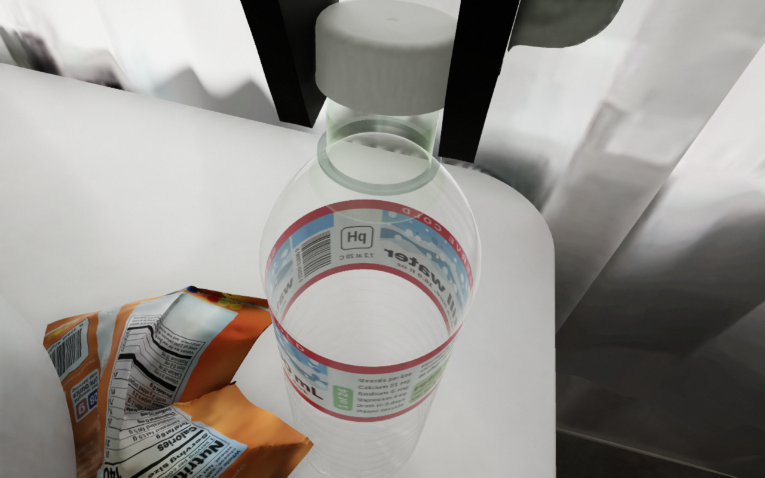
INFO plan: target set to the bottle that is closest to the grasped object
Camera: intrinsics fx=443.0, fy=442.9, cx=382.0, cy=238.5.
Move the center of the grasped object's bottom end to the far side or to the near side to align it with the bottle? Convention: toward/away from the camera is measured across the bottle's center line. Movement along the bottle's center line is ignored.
far side
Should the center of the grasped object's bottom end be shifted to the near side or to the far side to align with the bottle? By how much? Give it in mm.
far side, 2.5 mm
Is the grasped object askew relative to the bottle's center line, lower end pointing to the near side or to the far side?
near side
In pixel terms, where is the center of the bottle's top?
(379, 149)
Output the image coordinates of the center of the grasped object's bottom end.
(387, 81)
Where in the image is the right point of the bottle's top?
(442, 154)
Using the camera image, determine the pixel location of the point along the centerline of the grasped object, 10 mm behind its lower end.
(392, 26)
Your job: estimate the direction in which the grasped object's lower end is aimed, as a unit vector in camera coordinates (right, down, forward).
[-0.08, 0.72, 0.68]
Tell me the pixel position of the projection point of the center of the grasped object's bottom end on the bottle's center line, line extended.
(386, 74)
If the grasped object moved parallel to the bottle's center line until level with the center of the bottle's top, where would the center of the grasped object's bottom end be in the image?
(380, 155)
